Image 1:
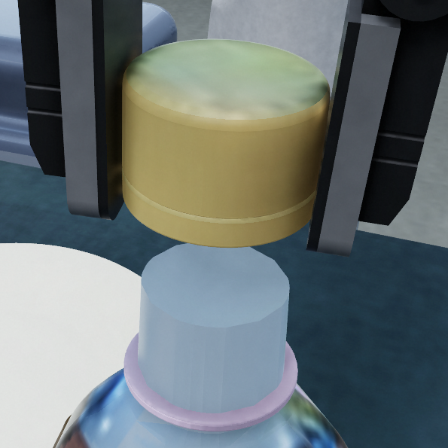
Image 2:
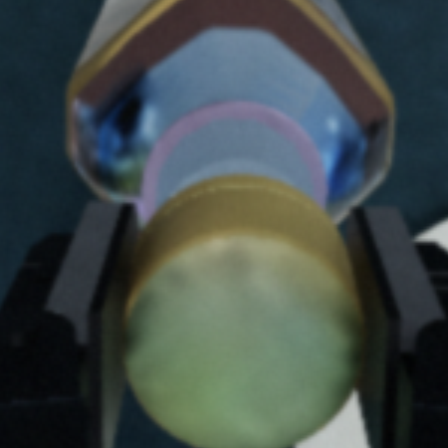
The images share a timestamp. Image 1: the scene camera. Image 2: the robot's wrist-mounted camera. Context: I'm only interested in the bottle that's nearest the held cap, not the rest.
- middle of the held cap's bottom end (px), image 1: (219, 194)
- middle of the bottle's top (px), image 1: (215, 280)
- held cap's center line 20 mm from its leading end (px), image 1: (227, 80)
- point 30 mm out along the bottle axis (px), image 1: (225, 129)
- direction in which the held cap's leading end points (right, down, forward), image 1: [-0.05, 0.81, 0.59]
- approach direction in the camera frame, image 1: [-0.04, 0.82, 0.57]
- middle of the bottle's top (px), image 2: (237, 236)
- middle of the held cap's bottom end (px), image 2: (240, 277)
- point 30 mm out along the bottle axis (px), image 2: (241, 326)
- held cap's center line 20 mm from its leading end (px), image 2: (242, 344)
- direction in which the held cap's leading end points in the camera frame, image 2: [0.00, -0.19, 0.98]
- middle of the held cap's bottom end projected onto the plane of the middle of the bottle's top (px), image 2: (237, 224)
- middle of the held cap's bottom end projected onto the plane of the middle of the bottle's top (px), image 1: (213, 287)
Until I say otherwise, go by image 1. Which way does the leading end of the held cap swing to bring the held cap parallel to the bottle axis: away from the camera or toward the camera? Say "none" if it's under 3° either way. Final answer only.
none
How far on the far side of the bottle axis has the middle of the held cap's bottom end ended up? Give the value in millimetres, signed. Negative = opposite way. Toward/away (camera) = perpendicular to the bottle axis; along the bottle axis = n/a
-2.1
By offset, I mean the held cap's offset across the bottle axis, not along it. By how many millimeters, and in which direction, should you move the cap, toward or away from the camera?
2.1 mm away from the camera
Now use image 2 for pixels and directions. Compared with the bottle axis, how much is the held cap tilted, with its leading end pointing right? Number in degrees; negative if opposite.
1
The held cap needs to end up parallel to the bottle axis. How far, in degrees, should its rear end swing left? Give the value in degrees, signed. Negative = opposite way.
-1
